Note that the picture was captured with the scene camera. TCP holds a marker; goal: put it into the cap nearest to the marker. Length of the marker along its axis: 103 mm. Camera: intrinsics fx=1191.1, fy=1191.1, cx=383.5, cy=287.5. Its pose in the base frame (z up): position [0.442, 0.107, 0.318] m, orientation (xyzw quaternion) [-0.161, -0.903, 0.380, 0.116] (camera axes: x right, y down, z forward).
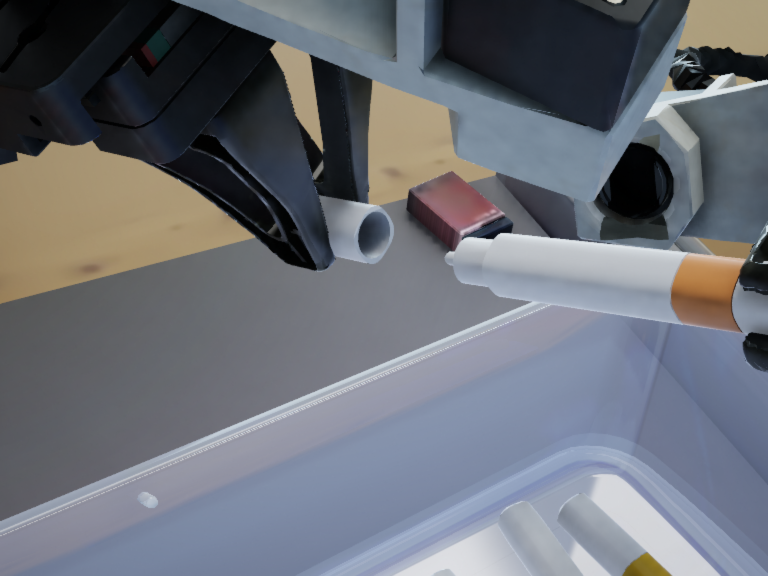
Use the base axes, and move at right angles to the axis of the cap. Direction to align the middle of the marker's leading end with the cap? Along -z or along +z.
+z

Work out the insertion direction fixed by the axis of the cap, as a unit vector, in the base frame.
[0.43, -0.82, -0.38]

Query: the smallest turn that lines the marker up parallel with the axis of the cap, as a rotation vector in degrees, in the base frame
[-3, -2, 0]

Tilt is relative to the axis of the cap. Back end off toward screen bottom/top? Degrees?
Toward screen top, 3.3°

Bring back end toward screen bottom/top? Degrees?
Toward screen bottom, 3.3°

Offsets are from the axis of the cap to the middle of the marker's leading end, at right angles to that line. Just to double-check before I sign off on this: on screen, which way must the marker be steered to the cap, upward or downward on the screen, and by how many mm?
Upward, 2 mm

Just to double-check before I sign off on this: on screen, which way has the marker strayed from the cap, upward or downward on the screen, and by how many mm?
Downward, 2 mm

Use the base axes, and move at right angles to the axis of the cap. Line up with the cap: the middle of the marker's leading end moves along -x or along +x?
+x

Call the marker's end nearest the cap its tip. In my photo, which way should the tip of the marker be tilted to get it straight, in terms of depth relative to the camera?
Toward the camera

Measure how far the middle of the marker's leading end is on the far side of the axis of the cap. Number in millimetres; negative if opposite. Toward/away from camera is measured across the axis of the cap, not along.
3

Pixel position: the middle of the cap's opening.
(374, 235)

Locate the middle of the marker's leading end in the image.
(446, 257)

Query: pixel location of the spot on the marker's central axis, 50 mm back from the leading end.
(641, 283)

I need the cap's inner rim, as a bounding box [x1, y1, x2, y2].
[358, 211, 390, 258]

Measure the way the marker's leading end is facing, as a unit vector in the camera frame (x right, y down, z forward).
[-0.73, -0.12, 0.67]

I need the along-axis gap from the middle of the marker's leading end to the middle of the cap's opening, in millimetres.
20 mm

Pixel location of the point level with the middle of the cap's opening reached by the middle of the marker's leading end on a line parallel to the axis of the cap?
(380, 243)

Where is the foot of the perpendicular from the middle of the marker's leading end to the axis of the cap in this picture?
(440, 248)

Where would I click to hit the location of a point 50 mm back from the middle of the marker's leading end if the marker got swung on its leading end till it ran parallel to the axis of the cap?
(643, 298)

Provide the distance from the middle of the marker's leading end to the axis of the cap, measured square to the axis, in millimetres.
3 mm
